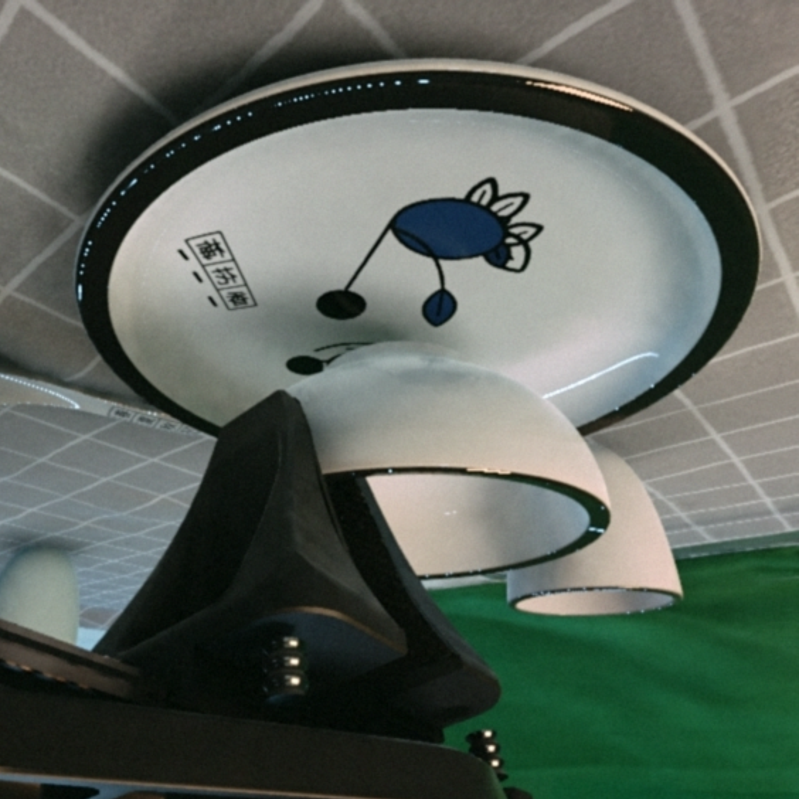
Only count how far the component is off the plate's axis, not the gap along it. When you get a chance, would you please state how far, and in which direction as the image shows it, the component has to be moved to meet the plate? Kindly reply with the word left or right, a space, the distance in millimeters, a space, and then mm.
right 0.9 mm
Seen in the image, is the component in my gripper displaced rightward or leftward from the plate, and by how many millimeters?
Leftward, 0.9 mm
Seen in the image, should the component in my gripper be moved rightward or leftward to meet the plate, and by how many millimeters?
Rightward, 0.9 mm
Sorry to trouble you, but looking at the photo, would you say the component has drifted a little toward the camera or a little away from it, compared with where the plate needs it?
away
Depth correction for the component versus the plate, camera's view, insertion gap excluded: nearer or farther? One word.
nearer
